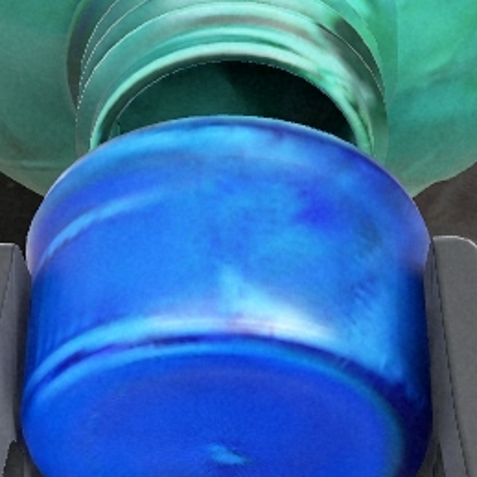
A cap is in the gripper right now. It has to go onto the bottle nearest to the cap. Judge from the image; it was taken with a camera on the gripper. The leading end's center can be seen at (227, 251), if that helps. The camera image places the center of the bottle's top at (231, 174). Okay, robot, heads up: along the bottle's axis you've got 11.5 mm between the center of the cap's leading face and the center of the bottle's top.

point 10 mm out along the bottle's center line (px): (231, 240)
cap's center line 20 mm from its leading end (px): (224, 450)
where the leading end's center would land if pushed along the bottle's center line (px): (227, 174)
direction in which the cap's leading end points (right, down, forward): [0.04, -0.75, 0.66]
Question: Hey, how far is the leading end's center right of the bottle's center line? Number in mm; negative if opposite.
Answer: -0.4
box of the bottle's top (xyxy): [88, 50, 375, 283]
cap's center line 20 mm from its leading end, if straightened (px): (228, 416)
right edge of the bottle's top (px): (377, 173)
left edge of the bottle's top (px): (86, 175)
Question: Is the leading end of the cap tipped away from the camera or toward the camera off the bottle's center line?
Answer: toward
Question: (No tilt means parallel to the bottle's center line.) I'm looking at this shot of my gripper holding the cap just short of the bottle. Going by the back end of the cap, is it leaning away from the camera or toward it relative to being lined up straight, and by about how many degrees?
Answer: Away from the camera, 12.1°
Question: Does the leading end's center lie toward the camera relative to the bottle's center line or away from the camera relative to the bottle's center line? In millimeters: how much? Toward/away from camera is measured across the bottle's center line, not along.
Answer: 0.0 mm
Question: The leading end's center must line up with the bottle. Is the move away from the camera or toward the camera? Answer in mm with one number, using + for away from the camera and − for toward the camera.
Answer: 0.0
